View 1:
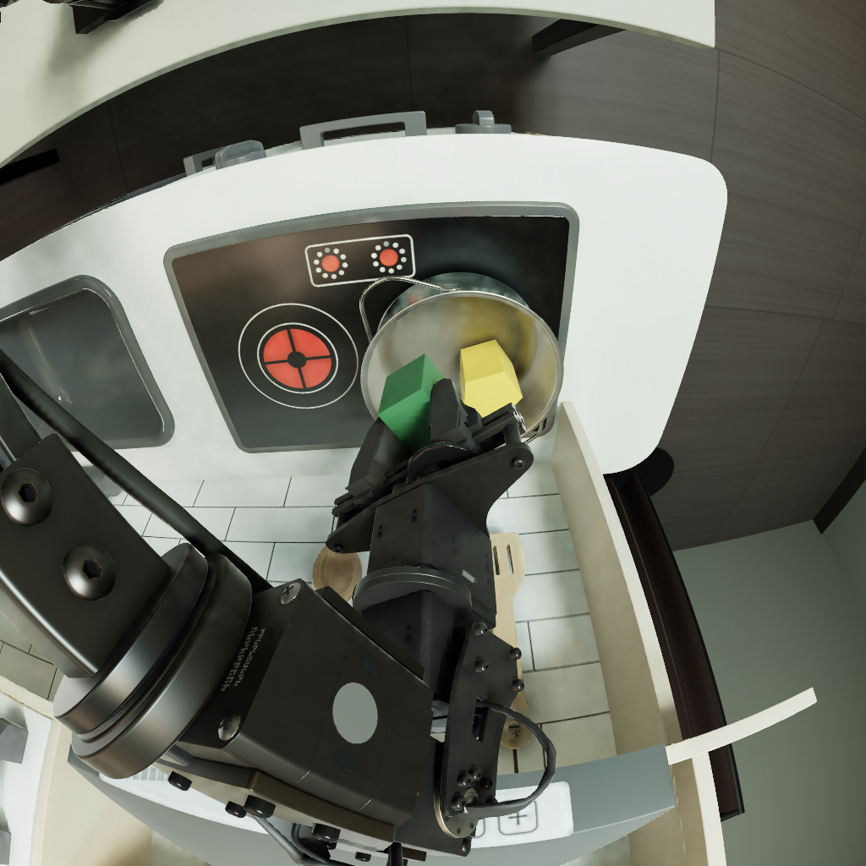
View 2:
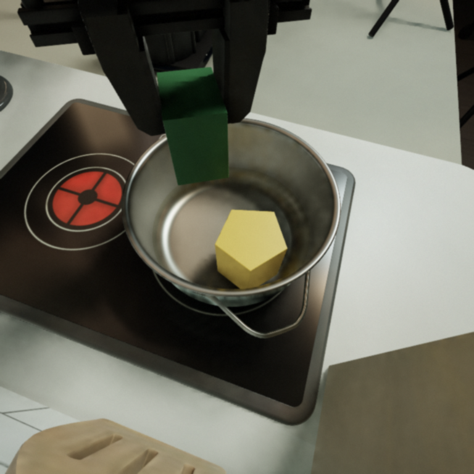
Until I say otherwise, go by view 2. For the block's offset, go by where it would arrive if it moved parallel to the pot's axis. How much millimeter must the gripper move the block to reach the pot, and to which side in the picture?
17.1 mm to the right

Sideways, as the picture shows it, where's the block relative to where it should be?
Too far left

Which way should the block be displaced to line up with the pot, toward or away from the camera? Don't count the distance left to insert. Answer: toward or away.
toward

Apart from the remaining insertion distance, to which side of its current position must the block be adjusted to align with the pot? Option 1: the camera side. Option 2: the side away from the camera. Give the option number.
1

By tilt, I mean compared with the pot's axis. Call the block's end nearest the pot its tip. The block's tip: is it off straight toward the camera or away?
Toward, by 5.9°.

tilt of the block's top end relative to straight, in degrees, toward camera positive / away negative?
-5.9°

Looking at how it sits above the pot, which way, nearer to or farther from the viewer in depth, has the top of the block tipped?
Away from the viewer

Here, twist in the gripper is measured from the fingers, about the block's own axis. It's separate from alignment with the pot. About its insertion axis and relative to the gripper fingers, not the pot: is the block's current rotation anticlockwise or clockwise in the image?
clockwise
